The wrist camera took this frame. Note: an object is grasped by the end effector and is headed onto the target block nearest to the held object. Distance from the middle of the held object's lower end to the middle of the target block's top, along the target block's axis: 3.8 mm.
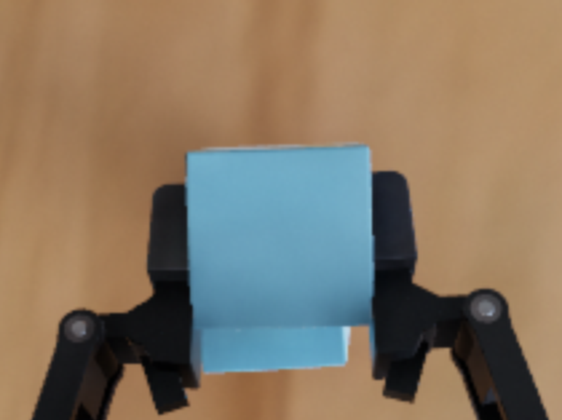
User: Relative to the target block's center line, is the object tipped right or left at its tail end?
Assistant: right
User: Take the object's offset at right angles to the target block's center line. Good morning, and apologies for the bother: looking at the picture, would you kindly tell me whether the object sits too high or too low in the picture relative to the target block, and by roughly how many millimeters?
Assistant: Too high, by 17.3 mm
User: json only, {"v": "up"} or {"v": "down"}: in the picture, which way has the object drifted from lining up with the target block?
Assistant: {"v": "up"}
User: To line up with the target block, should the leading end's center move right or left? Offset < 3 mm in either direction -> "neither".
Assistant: left
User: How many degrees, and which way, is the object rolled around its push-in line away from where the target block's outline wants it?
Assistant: 4° clockwise.
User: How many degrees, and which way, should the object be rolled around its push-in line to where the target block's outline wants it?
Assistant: 4° counterclockwise.
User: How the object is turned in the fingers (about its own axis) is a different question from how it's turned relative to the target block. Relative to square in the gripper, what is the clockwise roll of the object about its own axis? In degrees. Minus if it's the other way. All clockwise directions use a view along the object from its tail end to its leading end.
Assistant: 1
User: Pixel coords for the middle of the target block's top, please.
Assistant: (267, 301)
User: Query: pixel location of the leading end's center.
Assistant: (284, 220)
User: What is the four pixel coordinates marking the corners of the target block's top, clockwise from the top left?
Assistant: (188, 234), (335, 222), (347, 365), (201, 374)
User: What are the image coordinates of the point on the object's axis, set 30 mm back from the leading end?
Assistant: (279, 240)
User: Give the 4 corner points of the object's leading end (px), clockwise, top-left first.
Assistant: (206, 147), (358, 142), (362, 291), (211, 295)
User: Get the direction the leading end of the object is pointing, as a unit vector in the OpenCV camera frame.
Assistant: [0.10, 0.14, 0.99]
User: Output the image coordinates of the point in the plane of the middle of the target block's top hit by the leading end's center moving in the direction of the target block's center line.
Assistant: (286, 218)
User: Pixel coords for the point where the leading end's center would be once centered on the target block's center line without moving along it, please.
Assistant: (265, 304)
